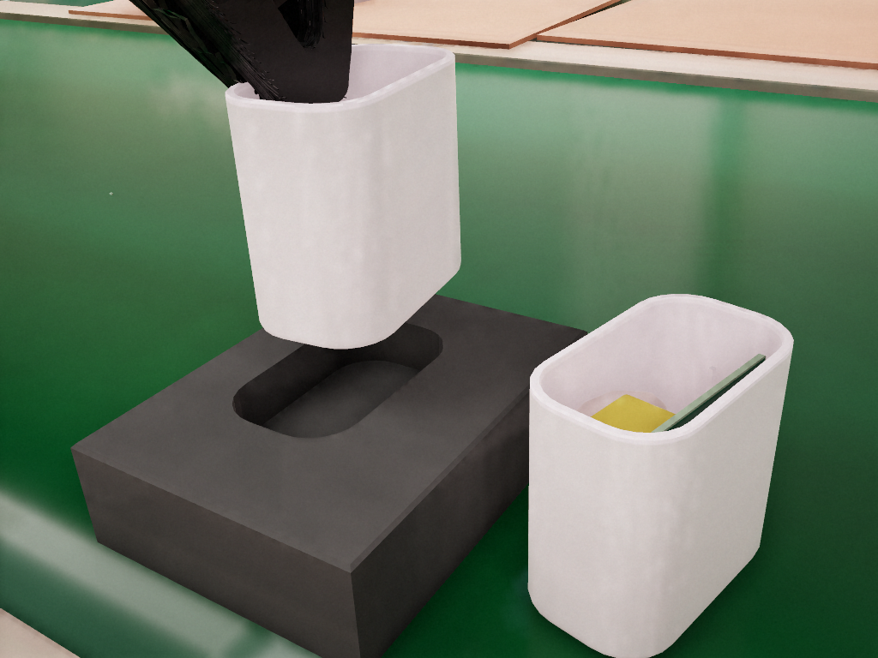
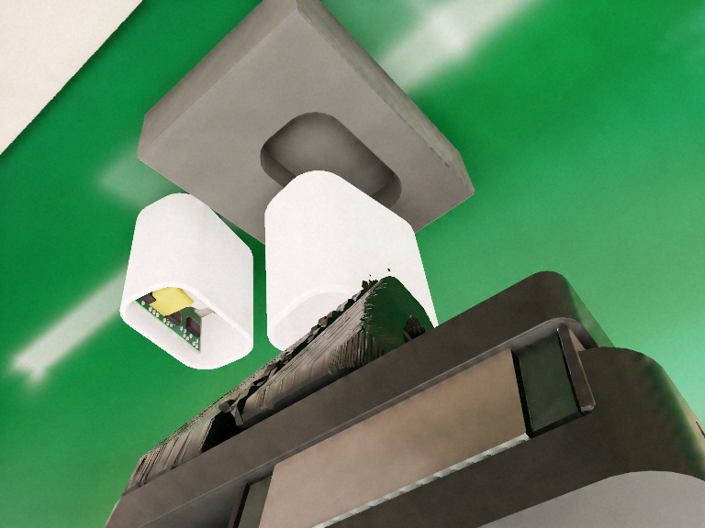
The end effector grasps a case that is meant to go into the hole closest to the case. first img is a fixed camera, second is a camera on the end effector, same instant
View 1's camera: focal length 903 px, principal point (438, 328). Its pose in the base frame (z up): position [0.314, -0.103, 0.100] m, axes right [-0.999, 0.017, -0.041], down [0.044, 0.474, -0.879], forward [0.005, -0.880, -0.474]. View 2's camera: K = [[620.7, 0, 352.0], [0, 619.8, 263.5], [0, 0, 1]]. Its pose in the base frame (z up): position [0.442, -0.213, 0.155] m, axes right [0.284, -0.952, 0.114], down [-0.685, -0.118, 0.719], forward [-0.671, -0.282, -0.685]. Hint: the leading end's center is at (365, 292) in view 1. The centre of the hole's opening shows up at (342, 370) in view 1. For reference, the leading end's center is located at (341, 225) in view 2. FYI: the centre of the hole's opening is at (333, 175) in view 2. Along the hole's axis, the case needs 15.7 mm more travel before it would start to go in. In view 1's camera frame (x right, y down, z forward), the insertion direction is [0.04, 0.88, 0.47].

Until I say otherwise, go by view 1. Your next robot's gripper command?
Roll the case 7° clockwise, as seen from its tail end. Shift the case 5.9 mm left and 1.9 mm towards the camera. Then guide it straight in.
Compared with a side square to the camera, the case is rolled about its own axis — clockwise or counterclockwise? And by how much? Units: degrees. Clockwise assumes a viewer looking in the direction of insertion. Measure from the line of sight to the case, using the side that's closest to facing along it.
32° clockwise
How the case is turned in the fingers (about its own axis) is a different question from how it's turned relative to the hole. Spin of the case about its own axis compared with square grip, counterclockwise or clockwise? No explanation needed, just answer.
Counterclockwise
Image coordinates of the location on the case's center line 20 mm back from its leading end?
(357, 193)
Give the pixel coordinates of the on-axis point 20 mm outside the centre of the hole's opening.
(333, 279)
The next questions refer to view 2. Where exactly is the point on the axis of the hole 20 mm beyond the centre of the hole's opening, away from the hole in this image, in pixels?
(340, 220)
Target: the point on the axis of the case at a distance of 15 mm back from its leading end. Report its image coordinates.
(347, 263)
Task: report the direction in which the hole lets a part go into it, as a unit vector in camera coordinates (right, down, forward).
[-0.11, -0.72, 0.69]
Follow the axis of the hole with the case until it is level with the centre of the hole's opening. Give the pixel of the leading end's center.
(336, 191)
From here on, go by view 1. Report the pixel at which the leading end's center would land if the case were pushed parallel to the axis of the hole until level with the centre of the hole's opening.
(372, 362)
